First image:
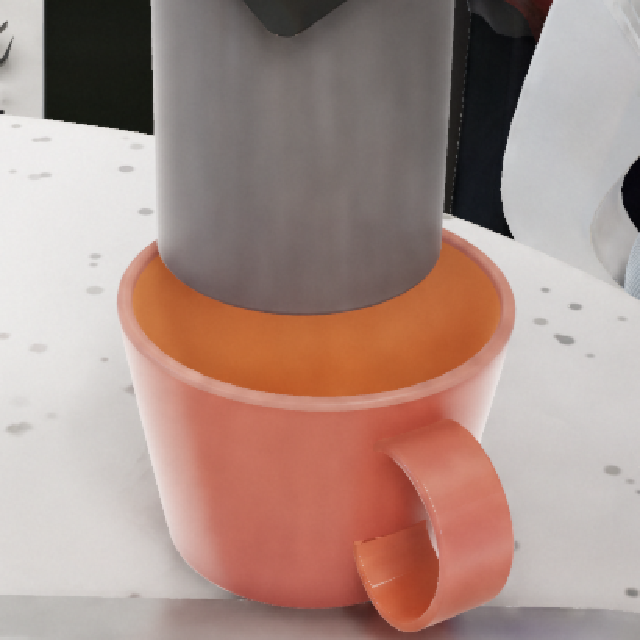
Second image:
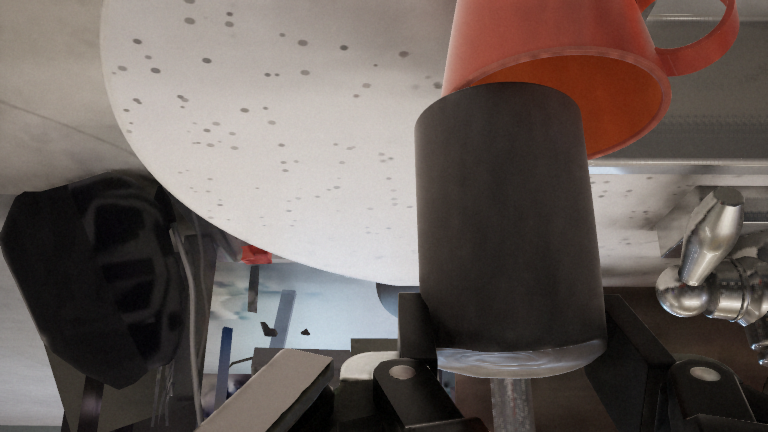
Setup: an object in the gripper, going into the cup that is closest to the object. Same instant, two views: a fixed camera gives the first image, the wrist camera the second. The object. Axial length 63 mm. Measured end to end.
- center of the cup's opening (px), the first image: (318, 292)
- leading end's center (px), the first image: (299, 243)
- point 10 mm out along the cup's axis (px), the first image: (320, 232)
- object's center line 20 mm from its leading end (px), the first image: (301, 125)
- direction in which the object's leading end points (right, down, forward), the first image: [-0.05, 0.85, 0.52]
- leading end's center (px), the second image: (496, 125)
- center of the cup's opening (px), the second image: (551, 118)
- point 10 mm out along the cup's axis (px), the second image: (554, 152)
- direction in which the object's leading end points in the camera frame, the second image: [-0.01, -0.93, 0.38]
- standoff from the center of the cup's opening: 0.5 mm
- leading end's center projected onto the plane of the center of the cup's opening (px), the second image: (496, 124)
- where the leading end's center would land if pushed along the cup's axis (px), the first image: (299, 246)

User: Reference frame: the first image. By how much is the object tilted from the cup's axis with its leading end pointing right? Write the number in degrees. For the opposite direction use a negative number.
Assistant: 0

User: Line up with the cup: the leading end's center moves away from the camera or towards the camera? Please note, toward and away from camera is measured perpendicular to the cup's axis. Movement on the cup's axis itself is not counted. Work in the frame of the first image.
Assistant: towards

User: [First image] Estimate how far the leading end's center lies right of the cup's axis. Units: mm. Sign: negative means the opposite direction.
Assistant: -3.0

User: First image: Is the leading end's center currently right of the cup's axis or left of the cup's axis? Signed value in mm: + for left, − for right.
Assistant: 3.0

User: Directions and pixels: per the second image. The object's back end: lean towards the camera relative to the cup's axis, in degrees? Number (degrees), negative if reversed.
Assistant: -1

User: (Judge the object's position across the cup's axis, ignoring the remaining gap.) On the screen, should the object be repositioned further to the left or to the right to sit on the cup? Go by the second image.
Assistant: It should be repositioned further to the right.
